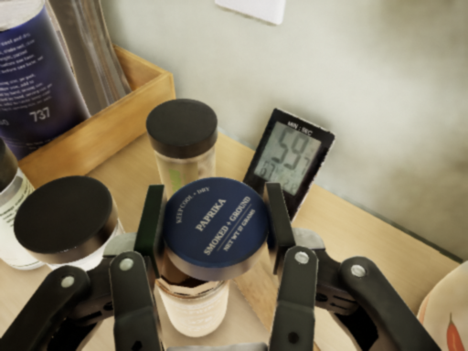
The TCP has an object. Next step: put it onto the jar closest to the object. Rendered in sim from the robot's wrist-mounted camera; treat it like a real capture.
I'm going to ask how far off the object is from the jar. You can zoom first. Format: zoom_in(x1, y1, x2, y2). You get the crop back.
zoom_in(110, 90, 360, 340)
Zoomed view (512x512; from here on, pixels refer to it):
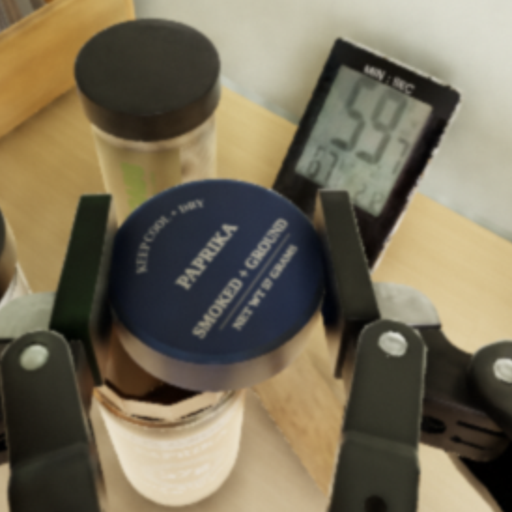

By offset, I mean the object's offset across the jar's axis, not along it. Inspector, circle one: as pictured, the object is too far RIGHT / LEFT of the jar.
Right

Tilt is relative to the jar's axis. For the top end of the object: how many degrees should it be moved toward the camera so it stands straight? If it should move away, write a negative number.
+3°

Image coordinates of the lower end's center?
(217, 291)

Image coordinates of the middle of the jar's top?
(165, 319)

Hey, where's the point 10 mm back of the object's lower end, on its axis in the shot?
(216, 267)

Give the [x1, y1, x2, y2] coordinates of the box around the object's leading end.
[110, 210, 321, 392]

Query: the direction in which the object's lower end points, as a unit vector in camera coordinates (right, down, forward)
[-0.03, 0.67, 0.74]

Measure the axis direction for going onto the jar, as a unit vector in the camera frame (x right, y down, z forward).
[-0.04, 0.63, 0.77]

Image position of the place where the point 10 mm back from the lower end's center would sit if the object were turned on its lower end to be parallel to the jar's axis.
(216, 269)

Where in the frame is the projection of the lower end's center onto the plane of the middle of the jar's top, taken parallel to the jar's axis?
(217, 316)

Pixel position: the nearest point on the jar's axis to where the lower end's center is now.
(161, 293)

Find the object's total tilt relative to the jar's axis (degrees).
3°
